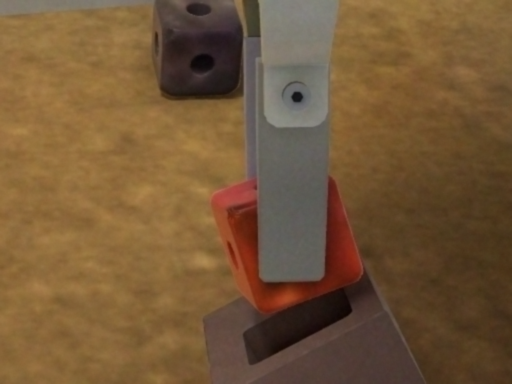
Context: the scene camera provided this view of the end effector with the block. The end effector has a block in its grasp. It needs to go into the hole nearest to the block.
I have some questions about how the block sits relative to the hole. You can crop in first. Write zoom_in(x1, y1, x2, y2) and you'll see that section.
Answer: zoom_in(180, 164, 400, 384)
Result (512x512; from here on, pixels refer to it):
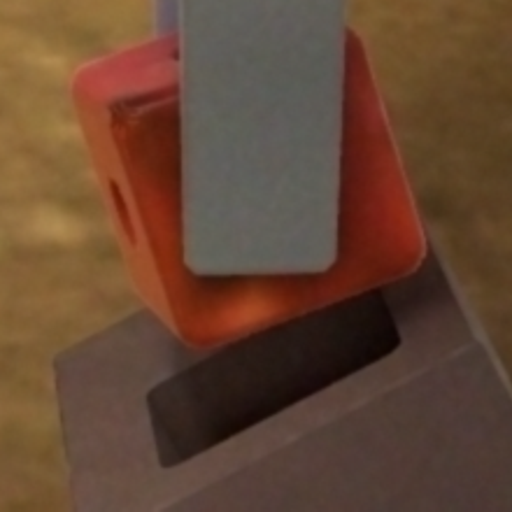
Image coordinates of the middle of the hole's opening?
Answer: [270, 369]
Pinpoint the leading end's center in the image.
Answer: [284, 287]
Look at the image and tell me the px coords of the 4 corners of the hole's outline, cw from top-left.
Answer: [144, 390], [372, 271], [404, 346], [161, 473]
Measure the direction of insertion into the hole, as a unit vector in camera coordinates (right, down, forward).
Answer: [0.46, 0.85, 0.23]
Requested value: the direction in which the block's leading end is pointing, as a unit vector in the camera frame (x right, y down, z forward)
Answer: [0.30, 0.93, 0.22]
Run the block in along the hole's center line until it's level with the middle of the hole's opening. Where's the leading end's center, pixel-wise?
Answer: [312, 340]
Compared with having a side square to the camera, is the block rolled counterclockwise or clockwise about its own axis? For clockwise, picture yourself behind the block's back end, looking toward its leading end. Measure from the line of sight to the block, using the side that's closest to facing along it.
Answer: Counterclockwise
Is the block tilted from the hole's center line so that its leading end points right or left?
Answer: Left
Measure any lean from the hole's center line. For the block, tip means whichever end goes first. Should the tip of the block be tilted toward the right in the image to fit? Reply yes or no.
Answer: yes
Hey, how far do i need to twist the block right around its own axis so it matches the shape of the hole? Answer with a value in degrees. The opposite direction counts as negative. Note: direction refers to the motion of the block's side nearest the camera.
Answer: -9
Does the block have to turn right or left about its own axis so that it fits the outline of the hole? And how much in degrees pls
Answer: Left, 9°
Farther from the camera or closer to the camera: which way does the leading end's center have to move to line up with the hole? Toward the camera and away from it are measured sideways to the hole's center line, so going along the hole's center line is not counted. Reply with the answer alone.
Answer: Closer
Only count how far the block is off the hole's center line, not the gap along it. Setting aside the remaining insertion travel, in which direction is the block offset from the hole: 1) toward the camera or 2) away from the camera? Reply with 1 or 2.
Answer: 2
